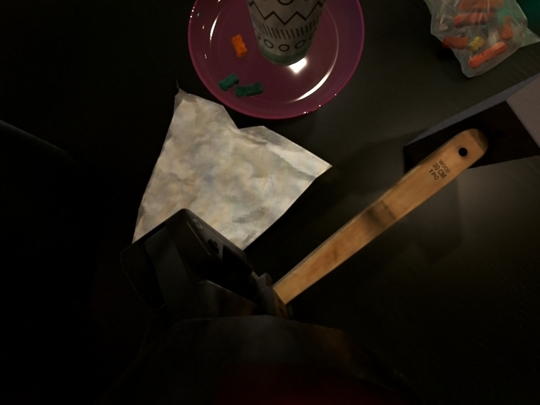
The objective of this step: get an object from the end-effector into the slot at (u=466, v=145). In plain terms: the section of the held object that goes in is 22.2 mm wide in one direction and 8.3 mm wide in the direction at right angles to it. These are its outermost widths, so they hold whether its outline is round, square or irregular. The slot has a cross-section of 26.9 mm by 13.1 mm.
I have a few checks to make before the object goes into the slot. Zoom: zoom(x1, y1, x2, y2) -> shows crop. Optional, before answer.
zoom(310, 40, 540, 270)
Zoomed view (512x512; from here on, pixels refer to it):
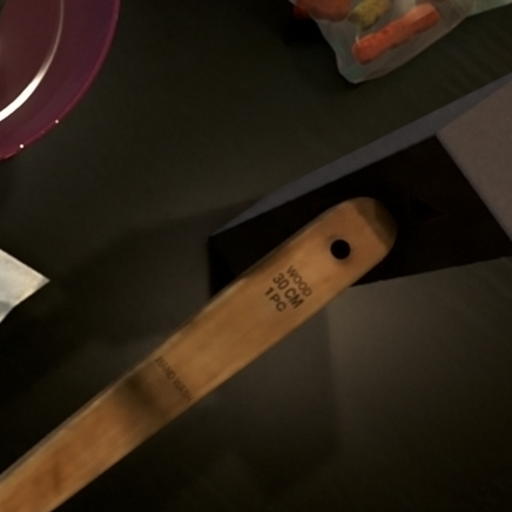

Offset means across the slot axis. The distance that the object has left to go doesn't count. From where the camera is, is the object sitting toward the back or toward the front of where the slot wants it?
front

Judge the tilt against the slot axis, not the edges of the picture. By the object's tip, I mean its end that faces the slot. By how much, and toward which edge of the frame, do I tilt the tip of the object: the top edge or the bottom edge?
3° toward the bottom edge

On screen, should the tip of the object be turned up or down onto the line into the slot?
down

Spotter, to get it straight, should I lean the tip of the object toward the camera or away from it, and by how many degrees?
Toward the camera, 4°

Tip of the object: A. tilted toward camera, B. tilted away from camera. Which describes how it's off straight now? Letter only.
B
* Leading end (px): (379, 213)
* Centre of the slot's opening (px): (348, 234)
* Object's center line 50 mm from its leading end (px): (265, 304)
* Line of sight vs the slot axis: 52°
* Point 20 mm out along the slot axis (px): (302, 266)
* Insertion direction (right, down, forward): [0.82, -0.57, 0.01]
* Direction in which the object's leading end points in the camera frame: [0.80, -0.60, 0.09]
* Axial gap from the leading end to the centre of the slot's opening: 3.5 mm
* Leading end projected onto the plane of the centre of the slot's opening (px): (388, 207)
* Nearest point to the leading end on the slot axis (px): (340, 239)
